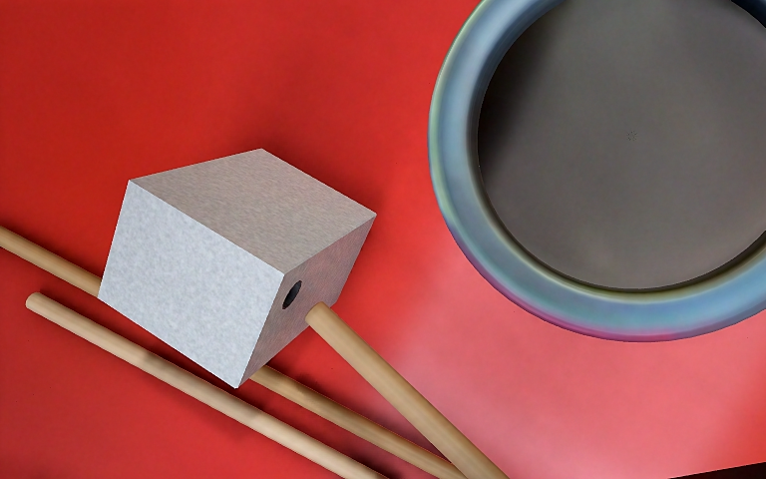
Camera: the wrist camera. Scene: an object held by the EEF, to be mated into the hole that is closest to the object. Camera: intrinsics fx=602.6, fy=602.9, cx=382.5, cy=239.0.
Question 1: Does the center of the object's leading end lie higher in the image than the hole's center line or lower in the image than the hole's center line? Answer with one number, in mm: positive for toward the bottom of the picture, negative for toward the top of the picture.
0.5
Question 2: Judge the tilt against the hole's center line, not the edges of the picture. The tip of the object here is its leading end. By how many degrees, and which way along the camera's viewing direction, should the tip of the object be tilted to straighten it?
2.1° toward the camera
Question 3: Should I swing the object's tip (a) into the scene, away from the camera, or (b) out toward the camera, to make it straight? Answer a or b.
b
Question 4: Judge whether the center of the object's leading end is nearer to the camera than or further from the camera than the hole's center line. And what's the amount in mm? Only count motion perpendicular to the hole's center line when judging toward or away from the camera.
4.6 mm further
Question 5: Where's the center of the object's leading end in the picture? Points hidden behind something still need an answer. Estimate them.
[313, 310]
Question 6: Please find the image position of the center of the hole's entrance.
[292, 294]
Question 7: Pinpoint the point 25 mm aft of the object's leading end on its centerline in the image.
[385, 379]
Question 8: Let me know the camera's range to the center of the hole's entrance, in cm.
15.2 cm
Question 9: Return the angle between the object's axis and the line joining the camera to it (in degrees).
75.8
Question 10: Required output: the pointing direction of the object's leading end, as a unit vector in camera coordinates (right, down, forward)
[-0.73, -0.64, 0.24]
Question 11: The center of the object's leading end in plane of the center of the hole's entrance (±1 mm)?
no
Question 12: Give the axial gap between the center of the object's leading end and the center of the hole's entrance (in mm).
5.6
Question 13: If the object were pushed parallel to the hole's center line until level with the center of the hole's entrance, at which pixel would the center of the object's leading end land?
[295, 299]
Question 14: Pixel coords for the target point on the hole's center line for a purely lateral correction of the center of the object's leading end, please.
[311, 306]
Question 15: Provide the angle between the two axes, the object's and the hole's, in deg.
11.9
